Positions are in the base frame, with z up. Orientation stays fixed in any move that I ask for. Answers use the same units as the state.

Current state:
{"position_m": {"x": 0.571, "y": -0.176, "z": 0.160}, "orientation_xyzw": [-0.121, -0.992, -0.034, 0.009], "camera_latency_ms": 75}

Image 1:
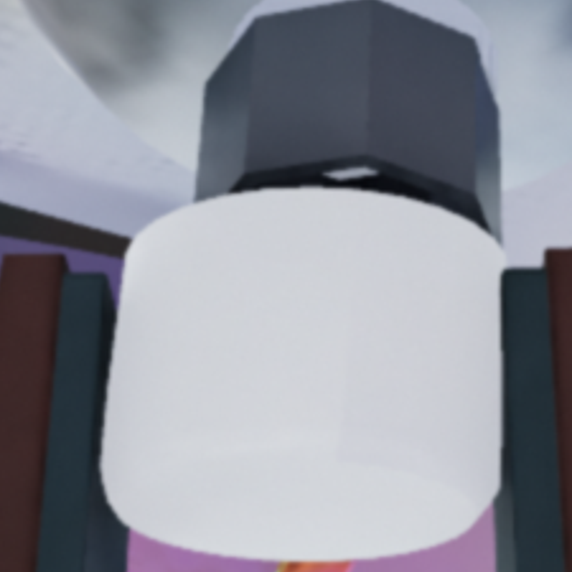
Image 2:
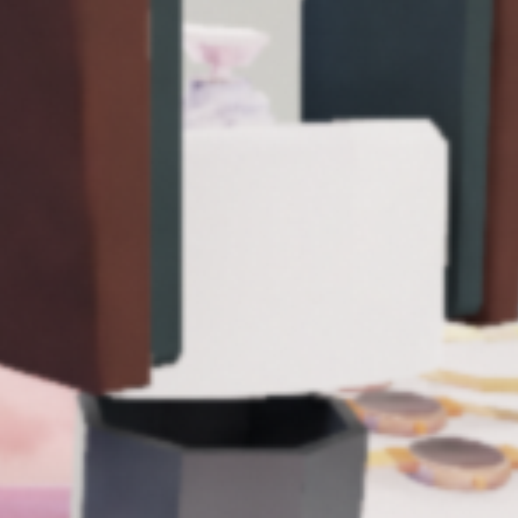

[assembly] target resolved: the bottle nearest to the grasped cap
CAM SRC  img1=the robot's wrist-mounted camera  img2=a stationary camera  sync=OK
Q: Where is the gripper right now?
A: {"x": 0.571, "y": -0.176, "z": 0.160}
